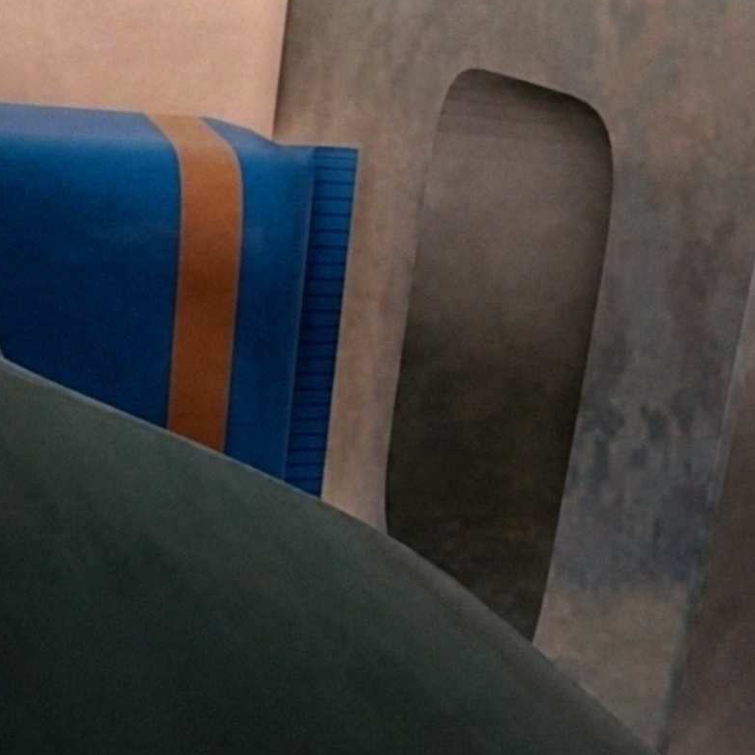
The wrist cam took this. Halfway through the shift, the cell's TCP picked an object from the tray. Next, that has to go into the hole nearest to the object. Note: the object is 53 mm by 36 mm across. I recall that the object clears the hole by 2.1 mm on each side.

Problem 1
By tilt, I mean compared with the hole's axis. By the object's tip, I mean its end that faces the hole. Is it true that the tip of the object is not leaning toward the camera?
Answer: No

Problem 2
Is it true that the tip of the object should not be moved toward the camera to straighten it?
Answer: Yes

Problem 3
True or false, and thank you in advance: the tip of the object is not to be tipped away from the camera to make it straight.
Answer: False

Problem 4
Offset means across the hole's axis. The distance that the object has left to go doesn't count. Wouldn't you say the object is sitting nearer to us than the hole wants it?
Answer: No

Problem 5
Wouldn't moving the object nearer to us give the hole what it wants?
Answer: Yes

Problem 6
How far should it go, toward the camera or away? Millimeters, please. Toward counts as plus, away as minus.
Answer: +30.8 mm
